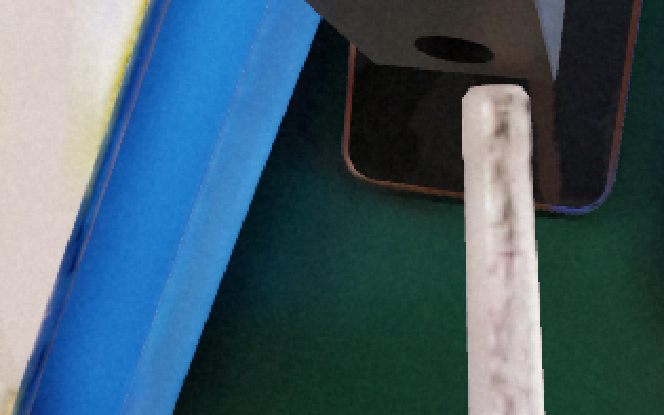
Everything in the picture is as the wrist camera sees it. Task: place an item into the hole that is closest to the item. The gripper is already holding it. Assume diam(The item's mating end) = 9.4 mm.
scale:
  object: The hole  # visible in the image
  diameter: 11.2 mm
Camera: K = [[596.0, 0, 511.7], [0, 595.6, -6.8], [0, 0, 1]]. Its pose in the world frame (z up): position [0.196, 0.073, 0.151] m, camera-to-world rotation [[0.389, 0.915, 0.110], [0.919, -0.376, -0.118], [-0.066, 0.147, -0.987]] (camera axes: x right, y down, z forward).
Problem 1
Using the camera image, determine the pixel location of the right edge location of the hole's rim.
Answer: (495, 57)
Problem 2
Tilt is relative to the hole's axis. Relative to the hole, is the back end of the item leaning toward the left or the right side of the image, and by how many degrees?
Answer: Toward the right side, 11 degrees
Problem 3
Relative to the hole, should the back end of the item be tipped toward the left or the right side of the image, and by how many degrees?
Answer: Toward the left side, 11 degrees
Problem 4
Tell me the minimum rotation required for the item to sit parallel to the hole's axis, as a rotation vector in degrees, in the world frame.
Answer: [1, -9, -9]
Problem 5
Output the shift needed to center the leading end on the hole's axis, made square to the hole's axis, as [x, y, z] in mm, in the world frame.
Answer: [-3.7, -4.8, 1.3]
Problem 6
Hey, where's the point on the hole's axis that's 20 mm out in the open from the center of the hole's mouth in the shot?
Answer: (425, 207)
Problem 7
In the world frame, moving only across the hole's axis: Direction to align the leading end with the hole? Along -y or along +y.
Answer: -y
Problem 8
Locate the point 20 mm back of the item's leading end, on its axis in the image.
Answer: (500, 250)
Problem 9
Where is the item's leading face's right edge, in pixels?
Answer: (528, 87)
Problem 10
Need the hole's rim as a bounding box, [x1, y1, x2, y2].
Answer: [413, 35, 495, 63]
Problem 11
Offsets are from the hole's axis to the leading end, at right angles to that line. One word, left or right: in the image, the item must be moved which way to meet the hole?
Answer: left
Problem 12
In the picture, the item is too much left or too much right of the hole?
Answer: Too much right
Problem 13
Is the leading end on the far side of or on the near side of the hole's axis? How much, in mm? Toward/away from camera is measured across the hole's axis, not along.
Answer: far side, 1 mm
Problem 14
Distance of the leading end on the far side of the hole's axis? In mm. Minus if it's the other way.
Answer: 1
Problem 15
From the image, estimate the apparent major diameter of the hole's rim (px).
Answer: 82 px
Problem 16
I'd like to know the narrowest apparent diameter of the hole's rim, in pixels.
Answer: 24 px
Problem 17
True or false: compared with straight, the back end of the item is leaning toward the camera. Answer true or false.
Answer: false
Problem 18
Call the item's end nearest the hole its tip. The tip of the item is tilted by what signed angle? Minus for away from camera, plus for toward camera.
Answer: +6°
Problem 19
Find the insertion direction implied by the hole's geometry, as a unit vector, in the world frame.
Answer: [-0.74, 0.42, -0.53]
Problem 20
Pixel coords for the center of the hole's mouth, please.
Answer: (454, 50)
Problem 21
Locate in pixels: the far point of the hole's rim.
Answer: (453, 61)
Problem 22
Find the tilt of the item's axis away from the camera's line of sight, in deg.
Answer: 83°
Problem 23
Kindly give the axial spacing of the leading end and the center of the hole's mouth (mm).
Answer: 4 mm
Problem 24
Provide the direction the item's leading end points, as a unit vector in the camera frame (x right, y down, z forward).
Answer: [-0.04, -0.96, 0.27]
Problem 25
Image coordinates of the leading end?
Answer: (495, 88)
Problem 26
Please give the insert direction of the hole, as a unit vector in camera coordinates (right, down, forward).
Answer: [0.14, -0.91, 0.39]
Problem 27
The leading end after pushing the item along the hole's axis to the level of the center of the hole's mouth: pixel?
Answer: (499, 59)
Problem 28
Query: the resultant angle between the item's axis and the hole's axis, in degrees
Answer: 12°
